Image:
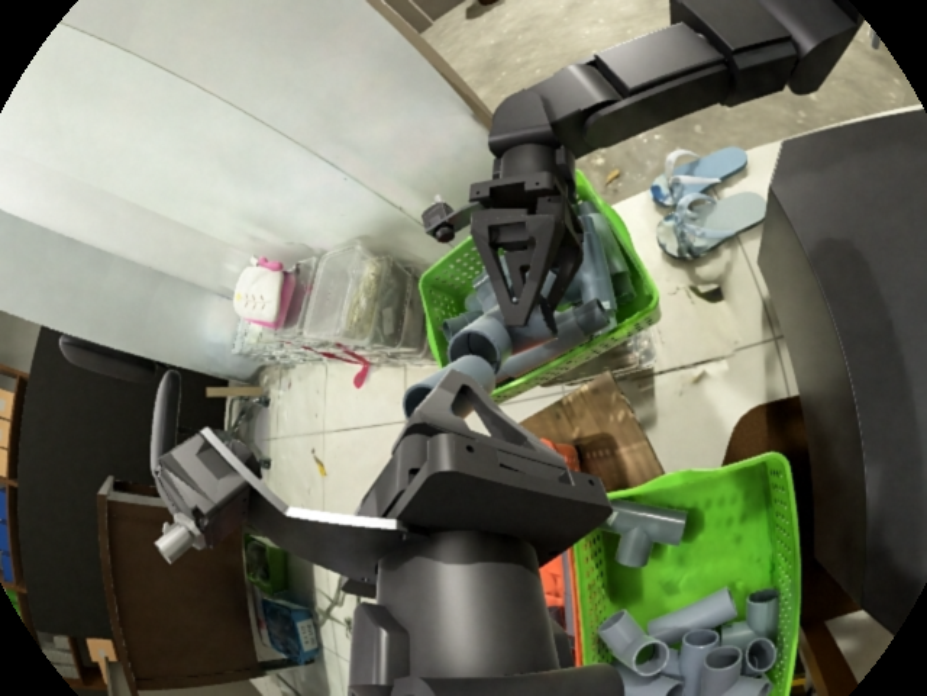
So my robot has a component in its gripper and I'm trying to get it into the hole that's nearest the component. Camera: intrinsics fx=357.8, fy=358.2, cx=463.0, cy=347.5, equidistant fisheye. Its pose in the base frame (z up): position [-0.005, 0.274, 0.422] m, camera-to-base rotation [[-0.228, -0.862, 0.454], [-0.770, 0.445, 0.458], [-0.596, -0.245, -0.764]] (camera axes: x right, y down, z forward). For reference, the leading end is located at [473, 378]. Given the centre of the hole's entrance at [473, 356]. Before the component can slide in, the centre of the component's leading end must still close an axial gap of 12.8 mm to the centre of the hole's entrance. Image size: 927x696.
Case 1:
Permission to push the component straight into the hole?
No. Swing the component's back end 5.5 degrees right and 3.2 degrees down in the image, pivoting on its leading end. Shift the component 5 mm left and 10 mm up in the image. Then slide it straight in.
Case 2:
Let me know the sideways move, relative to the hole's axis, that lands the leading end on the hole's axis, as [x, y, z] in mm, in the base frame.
[8.5, -1.7, 6.1]
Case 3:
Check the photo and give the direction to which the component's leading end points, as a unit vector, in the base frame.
[0.49, -0.05, -0.87]
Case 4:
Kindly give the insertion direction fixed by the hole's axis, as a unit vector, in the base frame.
[0.58, 0.00, -0.82]
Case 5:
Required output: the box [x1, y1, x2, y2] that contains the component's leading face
[452, 354, 495, 400]
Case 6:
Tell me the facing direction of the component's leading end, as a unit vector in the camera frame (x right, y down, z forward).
[0.44, -0.23, 0.87]
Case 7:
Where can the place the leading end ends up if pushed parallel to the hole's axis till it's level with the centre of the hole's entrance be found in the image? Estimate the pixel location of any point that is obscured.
[479, 371]
